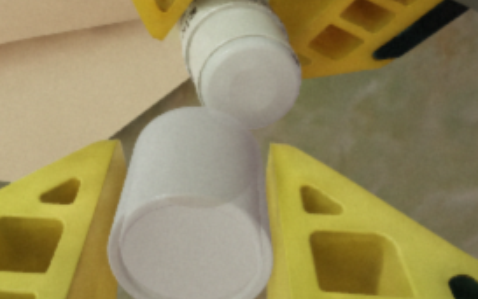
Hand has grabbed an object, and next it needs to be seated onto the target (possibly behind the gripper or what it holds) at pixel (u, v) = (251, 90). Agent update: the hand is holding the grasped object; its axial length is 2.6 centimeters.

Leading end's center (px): (197, 161)
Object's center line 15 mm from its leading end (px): (193, 212)
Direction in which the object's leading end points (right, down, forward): [0.09, -0.42, 0.90]
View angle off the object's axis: 35.5 degrees
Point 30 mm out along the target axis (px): (286, 183)
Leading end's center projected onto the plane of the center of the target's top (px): (193, 138)

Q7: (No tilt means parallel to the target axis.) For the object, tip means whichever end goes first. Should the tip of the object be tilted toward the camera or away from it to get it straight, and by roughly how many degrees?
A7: Toward the camera, 2.1°

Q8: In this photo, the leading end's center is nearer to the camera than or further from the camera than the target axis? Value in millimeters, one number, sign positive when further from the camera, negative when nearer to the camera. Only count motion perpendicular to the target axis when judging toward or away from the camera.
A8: 7.9

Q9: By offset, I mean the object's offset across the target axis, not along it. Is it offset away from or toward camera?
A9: Away

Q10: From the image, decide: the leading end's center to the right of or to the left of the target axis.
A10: Left

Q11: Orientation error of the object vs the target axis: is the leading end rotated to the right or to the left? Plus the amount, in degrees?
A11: 7.4 degrees right

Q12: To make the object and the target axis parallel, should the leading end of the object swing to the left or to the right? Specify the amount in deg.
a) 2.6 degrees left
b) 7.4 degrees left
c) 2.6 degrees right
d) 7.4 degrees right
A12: b
